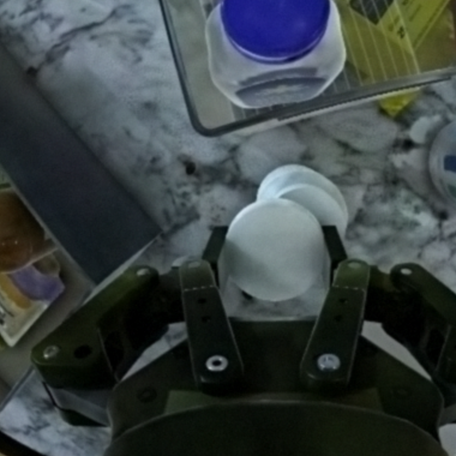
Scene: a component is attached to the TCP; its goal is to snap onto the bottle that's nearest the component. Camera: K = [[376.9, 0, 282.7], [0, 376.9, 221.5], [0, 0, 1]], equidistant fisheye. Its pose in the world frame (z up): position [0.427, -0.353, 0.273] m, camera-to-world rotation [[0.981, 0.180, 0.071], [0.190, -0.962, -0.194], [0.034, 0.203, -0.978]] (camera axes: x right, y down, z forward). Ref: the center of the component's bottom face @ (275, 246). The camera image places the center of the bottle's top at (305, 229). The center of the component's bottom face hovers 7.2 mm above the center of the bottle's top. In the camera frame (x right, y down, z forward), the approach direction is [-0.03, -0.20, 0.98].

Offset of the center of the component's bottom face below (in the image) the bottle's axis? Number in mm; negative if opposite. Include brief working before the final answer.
Leading end at (275, 246), bottle at (305, 229)
Gap along the axis ≈ 7.2 mm
Pushed straight on, it lands at (274, 242)
Its miss has a component of 13.3 px toward the bottom of the picture
Scale that way ≈ 1.99 px/mm
Offset = 13.3 / 1.99 = 6.7 mm
Answer: 6.7
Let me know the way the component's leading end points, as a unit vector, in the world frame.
[0.00, 0.05, -1.00]
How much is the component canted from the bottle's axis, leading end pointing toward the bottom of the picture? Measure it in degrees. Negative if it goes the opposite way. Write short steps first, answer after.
Leading end at (275, 246)
10 mm back along its center line: (275, 253)
If it were straight, that would be at (275, 252)
The difference has a component of 1.2 px toward the bottom of the picture
At about 2.15 px/mm, that's 1.2 / 2.15 = 0.6 mm
Its back end leans asin(0.6 / 10) = 3° that way, so its leading end points toward the top of the picture
Answer: -3
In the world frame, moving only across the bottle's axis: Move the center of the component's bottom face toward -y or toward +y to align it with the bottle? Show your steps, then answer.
Move to the right ≈ 14.7 mm, along [0.98, 0.19, 0.00]
Move toward the bottom of the picture ≈ -6.7 mm, along [0.19, -0.98, 0.00]
y: 14.7 × 0.19 + -6.7 × -0.98 = 9.4 mm
Answer: +y
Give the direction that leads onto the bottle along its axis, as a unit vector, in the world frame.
[0.00, 0.00, -1.00]
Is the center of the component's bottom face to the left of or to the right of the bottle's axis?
left
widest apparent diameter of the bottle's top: 83 px
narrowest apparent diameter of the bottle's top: 79 px
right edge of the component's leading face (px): (324, 246)
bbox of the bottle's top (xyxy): [263, 187, 346, 269]
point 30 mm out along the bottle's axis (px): (311, 245)
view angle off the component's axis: 19°
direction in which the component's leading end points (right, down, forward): [-0.03, -0.26, 0.97]
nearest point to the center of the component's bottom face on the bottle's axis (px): (306, 232)
